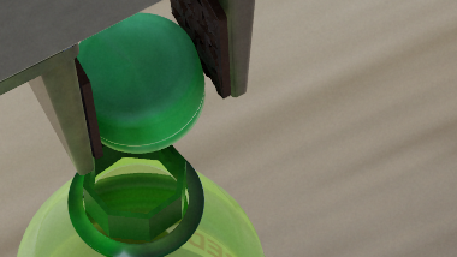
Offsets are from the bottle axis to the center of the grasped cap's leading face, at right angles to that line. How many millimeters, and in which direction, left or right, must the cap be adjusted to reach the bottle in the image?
2.7 mm, left
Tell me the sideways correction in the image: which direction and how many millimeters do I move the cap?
Left, 2.7 mm
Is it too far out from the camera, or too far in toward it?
Too far out from the camera, 11.5 mm.
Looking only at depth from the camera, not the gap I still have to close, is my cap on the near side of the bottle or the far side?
It's on the far side.
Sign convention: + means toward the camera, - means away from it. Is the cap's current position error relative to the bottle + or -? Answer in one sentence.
The error is -.
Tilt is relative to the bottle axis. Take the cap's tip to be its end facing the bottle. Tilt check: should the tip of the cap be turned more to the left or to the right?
left
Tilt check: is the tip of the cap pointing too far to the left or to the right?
right
